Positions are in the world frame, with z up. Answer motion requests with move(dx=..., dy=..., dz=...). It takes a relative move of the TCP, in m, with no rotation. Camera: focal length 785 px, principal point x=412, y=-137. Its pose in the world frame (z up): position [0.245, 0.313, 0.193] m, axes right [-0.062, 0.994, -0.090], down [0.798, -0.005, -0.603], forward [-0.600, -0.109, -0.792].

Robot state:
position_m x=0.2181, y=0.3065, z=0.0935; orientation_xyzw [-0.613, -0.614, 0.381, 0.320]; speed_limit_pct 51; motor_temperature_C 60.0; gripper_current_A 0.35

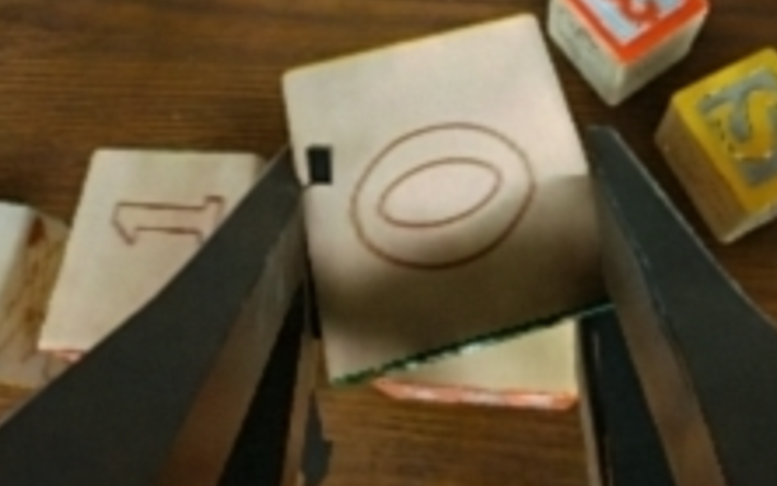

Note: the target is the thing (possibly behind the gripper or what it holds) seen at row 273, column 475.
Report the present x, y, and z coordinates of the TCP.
x=0.2181, y=0.3065, z=0.0935
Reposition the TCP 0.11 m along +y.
move(dx=0.0000, dy=0.1100, dz=0.0000)
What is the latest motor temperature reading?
60.0 C
